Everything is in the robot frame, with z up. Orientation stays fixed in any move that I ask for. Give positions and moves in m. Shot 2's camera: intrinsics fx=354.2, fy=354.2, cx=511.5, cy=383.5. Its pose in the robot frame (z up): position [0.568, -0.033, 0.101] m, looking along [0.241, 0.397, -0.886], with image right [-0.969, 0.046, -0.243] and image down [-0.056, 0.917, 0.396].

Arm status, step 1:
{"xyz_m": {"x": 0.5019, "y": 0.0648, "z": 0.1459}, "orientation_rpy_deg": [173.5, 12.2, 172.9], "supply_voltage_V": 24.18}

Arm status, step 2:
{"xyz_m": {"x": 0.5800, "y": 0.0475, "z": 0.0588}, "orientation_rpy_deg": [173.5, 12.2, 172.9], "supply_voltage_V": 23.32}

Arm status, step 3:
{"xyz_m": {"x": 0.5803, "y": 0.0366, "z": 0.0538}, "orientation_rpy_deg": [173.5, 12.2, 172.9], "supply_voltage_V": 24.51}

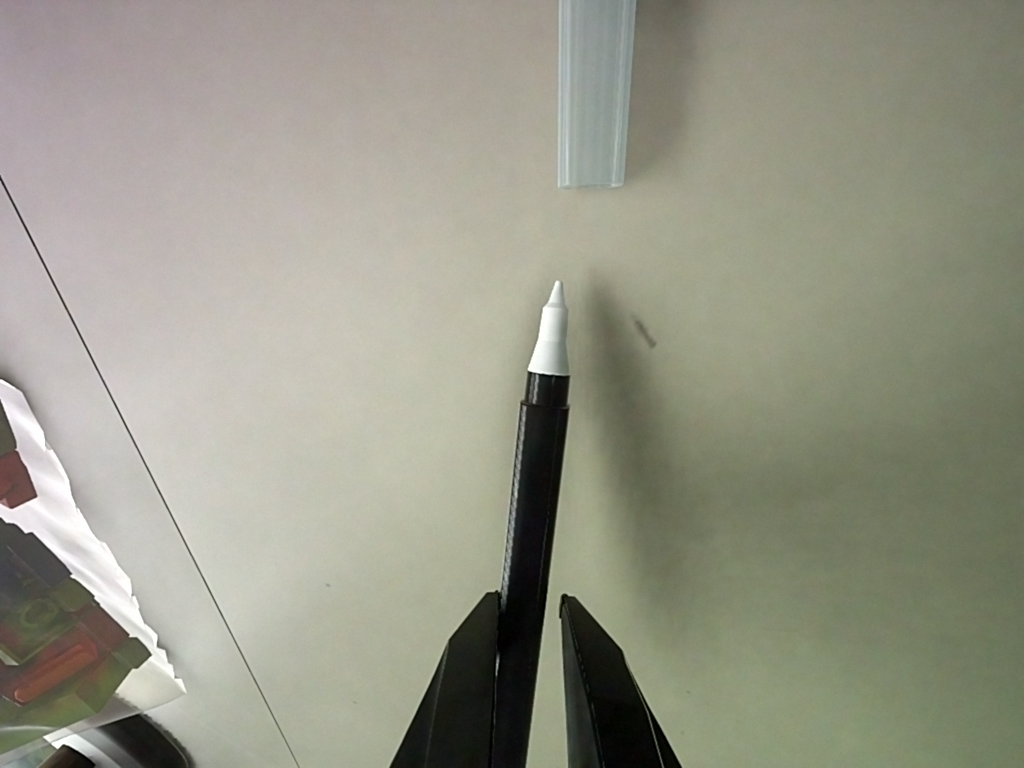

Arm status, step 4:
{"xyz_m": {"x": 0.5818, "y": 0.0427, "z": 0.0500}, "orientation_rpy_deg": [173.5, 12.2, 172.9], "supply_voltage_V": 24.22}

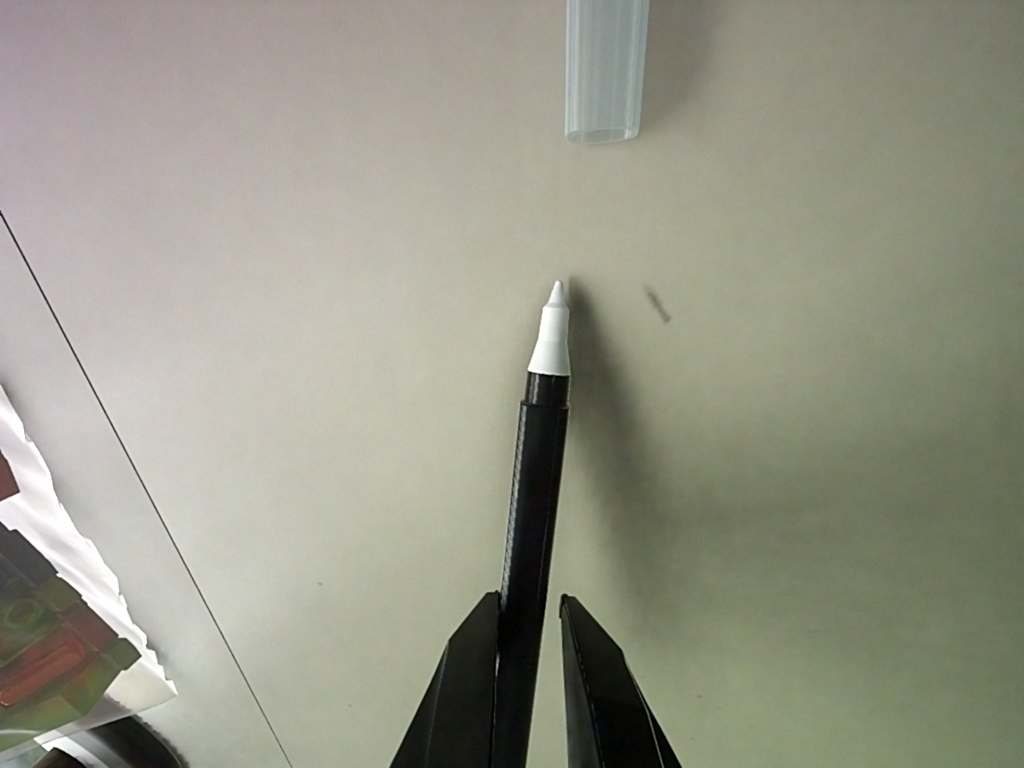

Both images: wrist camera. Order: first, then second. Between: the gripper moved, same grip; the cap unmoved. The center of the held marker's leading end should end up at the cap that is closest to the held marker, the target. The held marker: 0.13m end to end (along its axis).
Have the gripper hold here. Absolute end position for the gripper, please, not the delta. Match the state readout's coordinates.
{"x": 0.5818, "y": 0.0427, "z": 0.0500}
